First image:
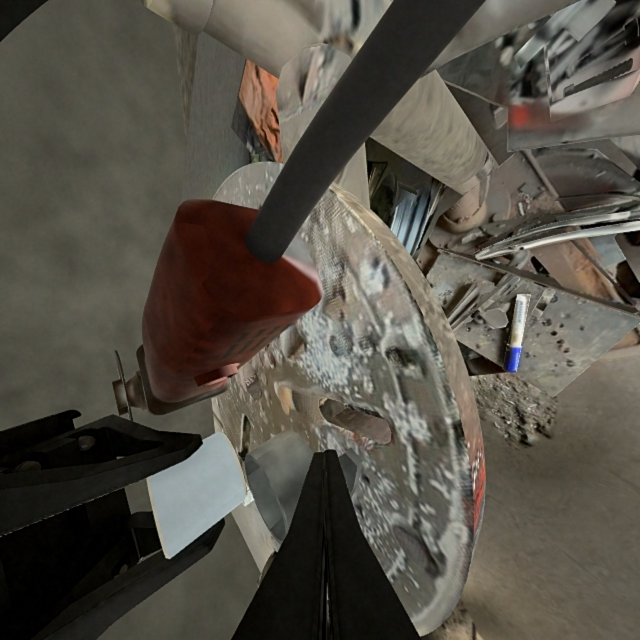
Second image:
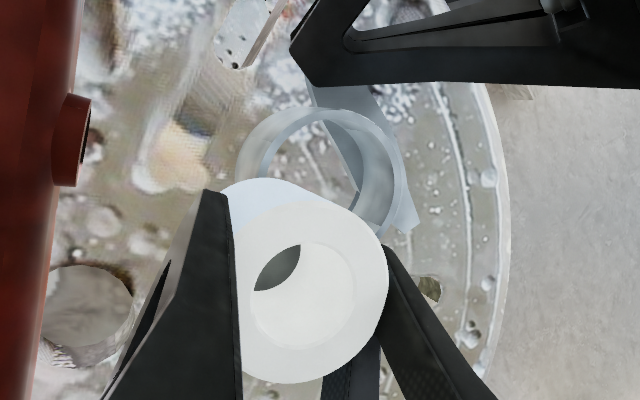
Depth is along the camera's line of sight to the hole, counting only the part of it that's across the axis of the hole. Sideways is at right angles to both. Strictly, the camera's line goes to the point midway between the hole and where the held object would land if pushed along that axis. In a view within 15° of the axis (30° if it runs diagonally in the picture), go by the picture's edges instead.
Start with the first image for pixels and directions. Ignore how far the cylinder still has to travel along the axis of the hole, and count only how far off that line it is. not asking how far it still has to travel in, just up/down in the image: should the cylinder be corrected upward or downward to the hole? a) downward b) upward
a
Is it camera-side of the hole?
No.
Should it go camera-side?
Yes.
